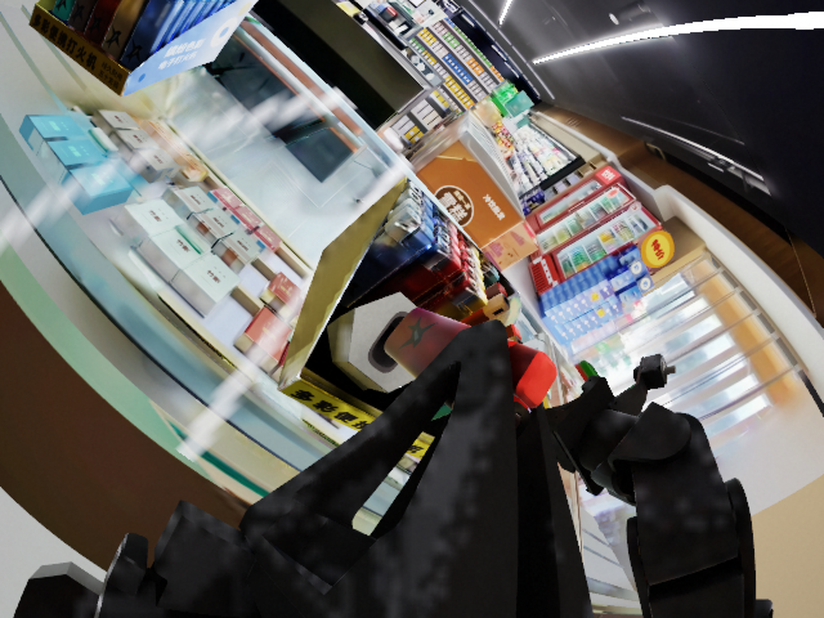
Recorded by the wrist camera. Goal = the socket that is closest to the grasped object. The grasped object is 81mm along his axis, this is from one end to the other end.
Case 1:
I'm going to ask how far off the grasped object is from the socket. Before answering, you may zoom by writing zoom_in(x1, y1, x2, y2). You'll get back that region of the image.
zoom_in(320, 260, 460, 400)
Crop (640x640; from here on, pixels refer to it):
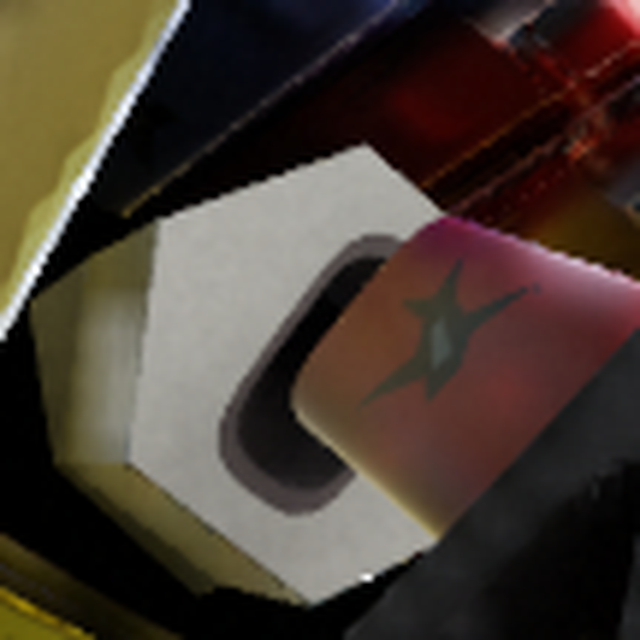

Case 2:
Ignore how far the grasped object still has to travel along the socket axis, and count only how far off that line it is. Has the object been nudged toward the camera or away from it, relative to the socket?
Toward it

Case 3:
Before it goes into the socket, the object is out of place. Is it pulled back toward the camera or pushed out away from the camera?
Pulled back

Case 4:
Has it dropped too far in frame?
No

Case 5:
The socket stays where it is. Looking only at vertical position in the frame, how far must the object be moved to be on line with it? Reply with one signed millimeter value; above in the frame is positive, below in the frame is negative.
-3 mm

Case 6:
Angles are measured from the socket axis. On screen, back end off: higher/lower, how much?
Lower, 15°

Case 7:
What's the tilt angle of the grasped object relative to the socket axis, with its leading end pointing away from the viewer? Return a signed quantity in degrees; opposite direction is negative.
5

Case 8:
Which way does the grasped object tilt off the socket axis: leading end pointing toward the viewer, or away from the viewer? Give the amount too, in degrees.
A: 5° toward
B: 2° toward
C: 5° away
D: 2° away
C
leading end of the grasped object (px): (390, 328)
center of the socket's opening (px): (339, 372)
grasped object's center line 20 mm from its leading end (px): (473, 377)
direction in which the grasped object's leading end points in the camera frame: [-0.35, -0.14, 0.93]
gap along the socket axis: 22 mm
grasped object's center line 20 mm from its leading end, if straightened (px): (486, 309)
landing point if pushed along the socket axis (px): (309, 343)
